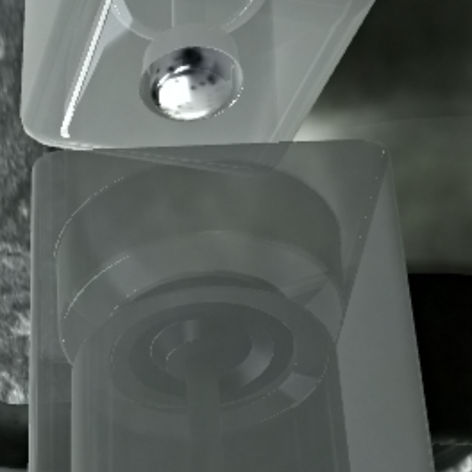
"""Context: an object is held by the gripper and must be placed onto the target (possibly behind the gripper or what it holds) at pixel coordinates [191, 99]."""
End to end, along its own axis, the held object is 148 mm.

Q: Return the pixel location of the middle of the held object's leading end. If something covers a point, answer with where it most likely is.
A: [195, 260]

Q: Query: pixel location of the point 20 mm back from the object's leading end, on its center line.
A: [201, 371]

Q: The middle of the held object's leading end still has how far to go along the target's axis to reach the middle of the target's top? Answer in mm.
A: 34.2 mm

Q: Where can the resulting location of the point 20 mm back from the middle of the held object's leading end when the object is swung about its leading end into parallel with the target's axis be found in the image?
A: [197, 376]

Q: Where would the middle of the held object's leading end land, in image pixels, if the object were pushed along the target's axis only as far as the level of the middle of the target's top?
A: [192, 79]

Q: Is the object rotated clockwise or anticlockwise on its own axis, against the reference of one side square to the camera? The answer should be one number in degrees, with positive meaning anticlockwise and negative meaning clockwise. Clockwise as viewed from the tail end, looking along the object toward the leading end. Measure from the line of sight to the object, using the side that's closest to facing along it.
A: -6.7

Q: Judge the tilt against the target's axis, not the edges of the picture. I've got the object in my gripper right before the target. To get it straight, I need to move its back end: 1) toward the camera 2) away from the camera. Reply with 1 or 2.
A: 2

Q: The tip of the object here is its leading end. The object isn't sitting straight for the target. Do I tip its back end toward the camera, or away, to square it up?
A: Away

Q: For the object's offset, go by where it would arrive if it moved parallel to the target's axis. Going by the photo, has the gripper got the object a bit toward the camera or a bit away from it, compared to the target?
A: A bit toward the camera, 4.4 mm.

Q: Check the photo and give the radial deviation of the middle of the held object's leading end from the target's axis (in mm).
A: 4.5
